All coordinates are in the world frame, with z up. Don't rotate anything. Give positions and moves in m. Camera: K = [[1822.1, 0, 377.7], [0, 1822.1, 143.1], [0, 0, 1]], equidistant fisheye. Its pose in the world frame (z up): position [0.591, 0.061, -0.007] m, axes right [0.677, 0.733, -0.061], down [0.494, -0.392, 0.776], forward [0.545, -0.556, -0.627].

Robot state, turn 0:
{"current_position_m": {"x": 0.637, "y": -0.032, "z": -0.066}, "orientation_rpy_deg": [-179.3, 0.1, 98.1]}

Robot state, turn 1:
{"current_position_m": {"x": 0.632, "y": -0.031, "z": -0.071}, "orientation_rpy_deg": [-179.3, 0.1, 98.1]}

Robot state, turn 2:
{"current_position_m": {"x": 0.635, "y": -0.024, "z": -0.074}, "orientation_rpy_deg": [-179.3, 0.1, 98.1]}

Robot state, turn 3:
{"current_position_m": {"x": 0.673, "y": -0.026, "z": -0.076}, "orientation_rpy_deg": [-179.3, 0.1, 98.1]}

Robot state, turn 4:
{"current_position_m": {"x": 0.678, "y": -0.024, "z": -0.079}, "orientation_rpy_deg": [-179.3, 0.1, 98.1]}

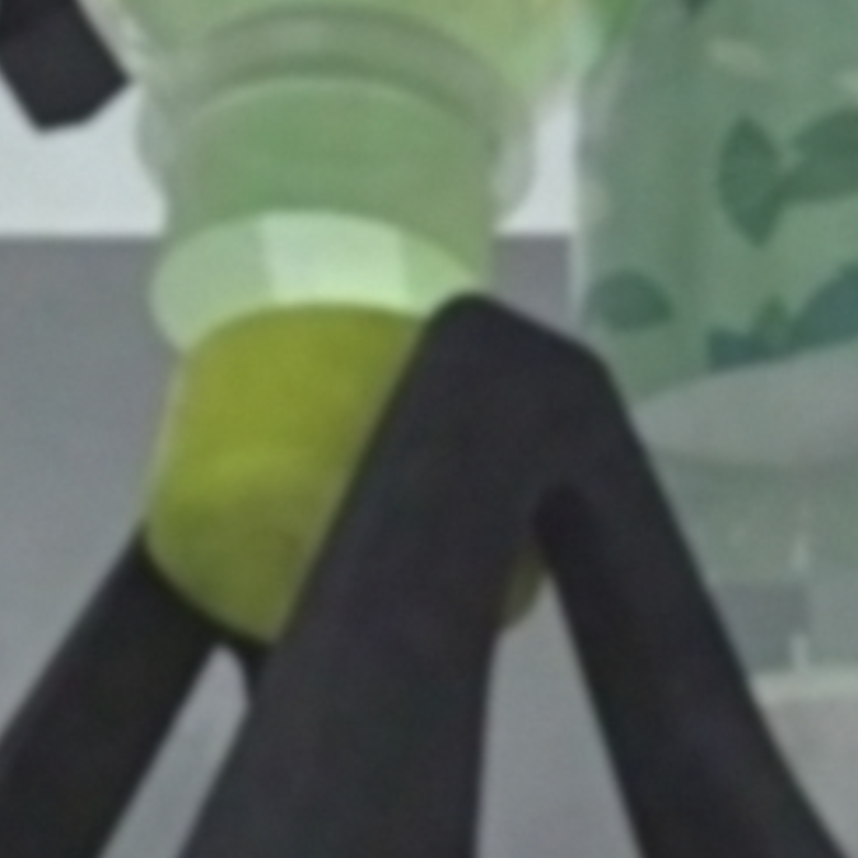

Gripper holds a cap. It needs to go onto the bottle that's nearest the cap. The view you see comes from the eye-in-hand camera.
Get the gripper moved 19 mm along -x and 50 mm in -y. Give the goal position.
{"x": 0.659, "y": -0.074, "z": -0.079}
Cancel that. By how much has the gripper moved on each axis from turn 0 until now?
{"x": 0.041, "y": 0.008, "z": -0.013}
